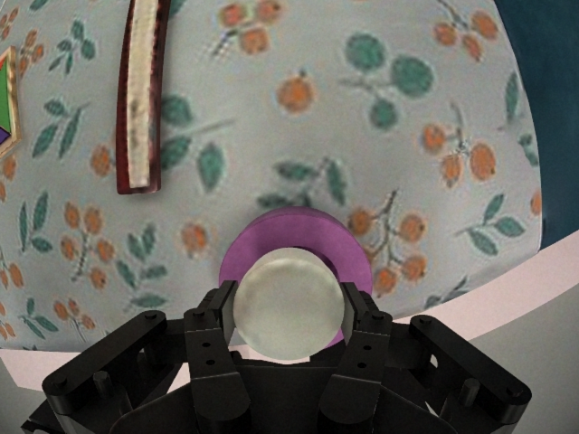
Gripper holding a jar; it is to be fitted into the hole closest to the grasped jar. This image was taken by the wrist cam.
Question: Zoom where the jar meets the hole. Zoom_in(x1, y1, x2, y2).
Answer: zoom_in(200, 170, 390, 360)
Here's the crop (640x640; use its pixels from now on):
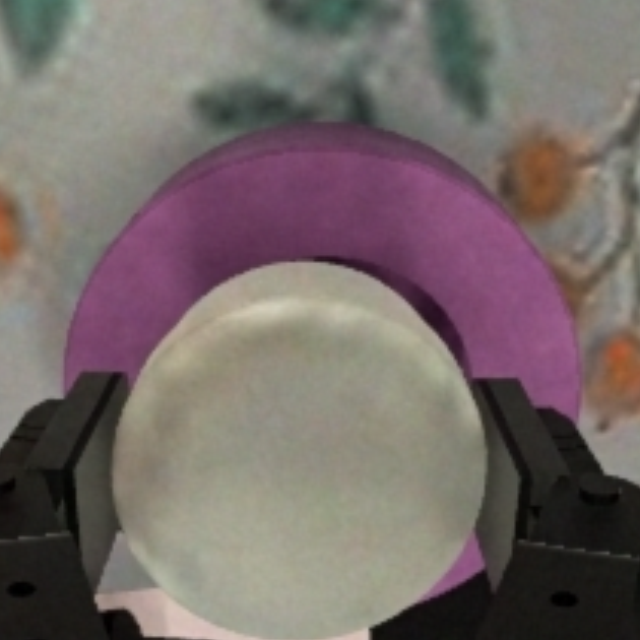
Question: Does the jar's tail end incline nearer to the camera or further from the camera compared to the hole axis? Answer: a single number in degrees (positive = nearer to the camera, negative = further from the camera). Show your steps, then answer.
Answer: Leading end at (298, 407)
30 mm back along its center line: (294, 489)
If it were straight, that would be at (292, 493)
The difference has a component of 4.2 px nearer to the camera
At about 6.1 px/mm, that's 4.2 / 6.1 = 0.7 mm
Its tail end leans asin(0.7 / 30) = 1° that way, so its leading end points further from the camera
So: 1
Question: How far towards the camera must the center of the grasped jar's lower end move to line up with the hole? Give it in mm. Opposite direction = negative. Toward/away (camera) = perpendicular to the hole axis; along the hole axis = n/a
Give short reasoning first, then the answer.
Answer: Leading end at (298, 407), hole at (321, 408)
Gap along the axis ≈ 19.1 mm
Pushed straight in, it lands at (301, 366)
Its miss has a component of 41.0 px nearer to the camera
Scale that way ≈ 4.85 px/mm
Offset = 41.0 / 4.85 = 8.5 mm
So: -8.5
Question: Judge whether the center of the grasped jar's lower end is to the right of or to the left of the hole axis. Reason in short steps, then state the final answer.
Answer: Leading end at (298, 407), hole at (321, 408)
Gap along the axis ≈ 19.1 mm
Pushed straight in, it lands at (301, 366)
Its miss has a component of 21.9 px to the left
Scale that way ≈ 5.31 px/mm
Offset = 21.9 / 5.31 = 4.1 mm
So: Left
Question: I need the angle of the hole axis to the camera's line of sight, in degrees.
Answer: 24
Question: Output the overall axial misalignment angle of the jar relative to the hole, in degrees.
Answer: 1
